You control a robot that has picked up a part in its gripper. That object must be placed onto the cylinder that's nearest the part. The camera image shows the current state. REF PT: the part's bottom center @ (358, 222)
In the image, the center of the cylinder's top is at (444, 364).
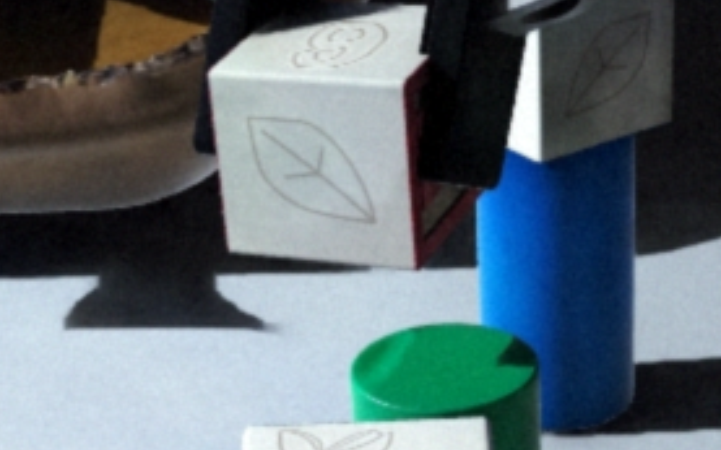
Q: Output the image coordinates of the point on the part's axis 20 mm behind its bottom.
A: (349, 101)
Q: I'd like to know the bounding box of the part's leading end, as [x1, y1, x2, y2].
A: [227, 174, 488, 275]
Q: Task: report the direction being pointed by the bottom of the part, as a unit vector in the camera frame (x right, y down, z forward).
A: [0.17, 0.85, 0.49]
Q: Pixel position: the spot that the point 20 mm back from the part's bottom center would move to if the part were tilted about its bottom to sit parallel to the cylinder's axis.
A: (352, 100)
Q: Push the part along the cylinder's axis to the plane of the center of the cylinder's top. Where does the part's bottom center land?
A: (365, 348)
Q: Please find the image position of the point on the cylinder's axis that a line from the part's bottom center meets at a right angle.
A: (440, 235)
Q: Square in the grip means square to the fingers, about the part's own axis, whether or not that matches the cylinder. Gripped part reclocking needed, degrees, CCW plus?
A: -5°
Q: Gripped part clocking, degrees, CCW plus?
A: +5°
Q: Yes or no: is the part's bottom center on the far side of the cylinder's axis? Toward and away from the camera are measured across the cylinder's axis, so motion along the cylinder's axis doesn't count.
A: yes
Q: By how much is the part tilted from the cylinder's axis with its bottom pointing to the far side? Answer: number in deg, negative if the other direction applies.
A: 1
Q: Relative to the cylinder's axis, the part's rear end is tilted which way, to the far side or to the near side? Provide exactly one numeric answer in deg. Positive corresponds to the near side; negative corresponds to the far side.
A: 1
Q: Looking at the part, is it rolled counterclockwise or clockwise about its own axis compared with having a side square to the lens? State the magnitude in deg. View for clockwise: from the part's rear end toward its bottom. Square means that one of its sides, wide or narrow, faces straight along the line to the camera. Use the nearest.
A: 24 degrees clockwise
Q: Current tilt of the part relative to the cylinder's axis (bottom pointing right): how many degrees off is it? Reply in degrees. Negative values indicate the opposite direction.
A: 1
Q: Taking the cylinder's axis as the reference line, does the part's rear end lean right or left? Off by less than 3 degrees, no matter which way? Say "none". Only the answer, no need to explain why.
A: none
